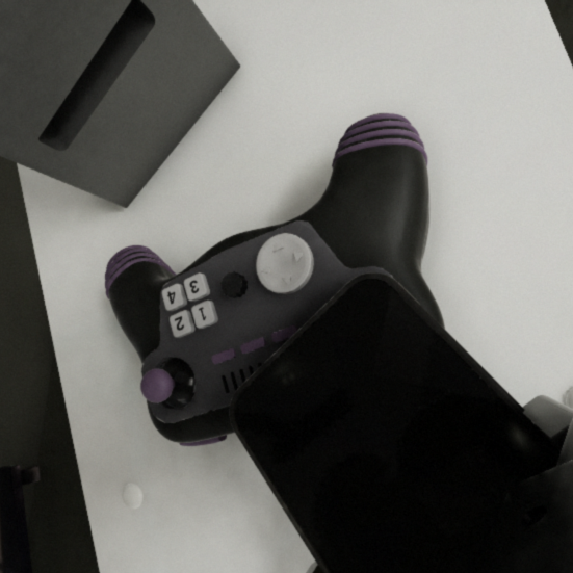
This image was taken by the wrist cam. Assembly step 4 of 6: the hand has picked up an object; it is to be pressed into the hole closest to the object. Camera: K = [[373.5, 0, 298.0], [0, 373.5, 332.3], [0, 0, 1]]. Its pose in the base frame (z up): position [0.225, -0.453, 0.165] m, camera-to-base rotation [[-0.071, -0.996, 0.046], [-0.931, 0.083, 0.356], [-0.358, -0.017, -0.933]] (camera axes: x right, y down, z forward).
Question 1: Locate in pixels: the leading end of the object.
(295, 338)
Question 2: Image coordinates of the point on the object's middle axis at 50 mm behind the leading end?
(404, 476)
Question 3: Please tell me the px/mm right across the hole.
2.4
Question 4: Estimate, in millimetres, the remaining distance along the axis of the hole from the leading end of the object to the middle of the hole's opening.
139.0 mm
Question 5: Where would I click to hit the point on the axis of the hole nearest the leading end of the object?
(298, 338)
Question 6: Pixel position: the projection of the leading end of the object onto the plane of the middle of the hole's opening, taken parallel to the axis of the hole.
(90, 76)
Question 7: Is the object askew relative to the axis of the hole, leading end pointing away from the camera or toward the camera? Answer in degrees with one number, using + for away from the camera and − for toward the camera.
+7.0
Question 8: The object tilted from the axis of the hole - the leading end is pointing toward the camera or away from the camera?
Away
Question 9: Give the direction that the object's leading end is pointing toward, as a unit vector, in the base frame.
[0.78, 0.61, -0.12]
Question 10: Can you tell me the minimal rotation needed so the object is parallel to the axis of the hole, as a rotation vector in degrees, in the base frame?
[4, -5, -2]
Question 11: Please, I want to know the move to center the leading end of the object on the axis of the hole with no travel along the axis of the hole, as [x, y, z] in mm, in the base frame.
[-0.2, 0.2, -3.0]
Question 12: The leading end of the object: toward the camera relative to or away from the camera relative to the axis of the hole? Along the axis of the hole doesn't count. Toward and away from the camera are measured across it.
Toward
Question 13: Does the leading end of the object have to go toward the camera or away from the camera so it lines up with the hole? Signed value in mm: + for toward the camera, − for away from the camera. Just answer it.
-3.0
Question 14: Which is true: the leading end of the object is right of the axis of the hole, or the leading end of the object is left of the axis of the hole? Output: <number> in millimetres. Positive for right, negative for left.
-0.6
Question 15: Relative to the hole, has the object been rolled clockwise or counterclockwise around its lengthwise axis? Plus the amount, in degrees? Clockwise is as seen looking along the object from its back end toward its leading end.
Clockwise, 1.4°
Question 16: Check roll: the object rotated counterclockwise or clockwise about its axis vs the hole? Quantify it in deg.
Clockwise, 1.4°
